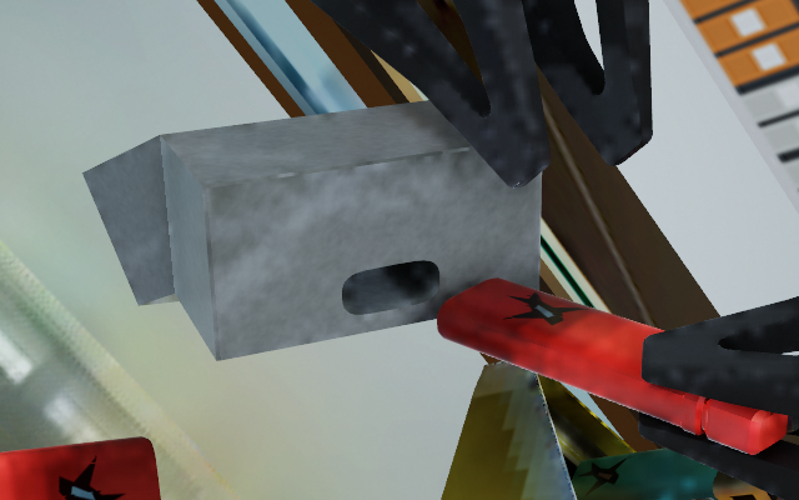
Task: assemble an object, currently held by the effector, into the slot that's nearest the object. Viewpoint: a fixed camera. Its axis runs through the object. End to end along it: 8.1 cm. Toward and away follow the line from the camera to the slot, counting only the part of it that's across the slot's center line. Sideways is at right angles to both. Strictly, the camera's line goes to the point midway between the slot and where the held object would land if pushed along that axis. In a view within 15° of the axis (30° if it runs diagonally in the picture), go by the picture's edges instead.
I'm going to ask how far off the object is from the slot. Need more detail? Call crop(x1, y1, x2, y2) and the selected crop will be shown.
crop(230, 40, 690, 500)
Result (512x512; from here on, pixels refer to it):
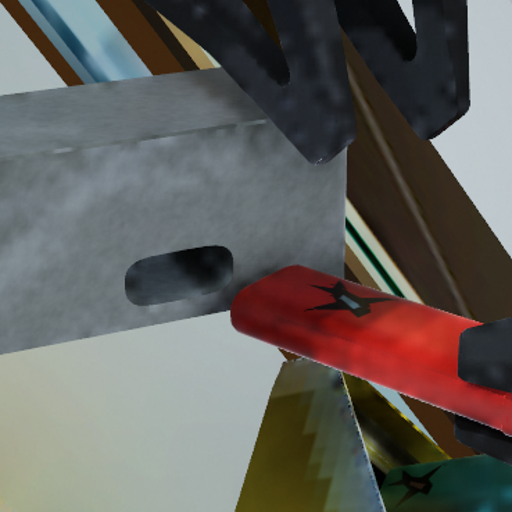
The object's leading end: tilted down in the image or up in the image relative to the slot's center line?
down
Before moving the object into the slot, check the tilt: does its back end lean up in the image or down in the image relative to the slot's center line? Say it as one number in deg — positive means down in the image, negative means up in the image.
-19
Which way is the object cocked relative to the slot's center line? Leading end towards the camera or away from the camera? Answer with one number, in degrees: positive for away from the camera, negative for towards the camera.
-17
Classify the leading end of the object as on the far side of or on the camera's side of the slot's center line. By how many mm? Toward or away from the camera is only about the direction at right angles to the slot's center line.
far side, 15.2 mm
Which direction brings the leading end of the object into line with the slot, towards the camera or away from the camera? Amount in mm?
towards, 15.2 mm
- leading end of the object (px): [263, 296]
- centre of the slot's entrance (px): [179, 275]
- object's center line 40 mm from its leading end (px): [425, 351]
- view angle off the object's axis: 54°
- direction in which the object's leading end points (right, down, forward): [-0.73, -0.24, 0.64]
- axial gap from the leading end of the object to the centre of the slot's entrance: 5.1 mm
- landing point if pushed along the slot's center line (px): [253, 287]
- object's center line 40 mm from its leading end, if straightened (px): [355, 377]
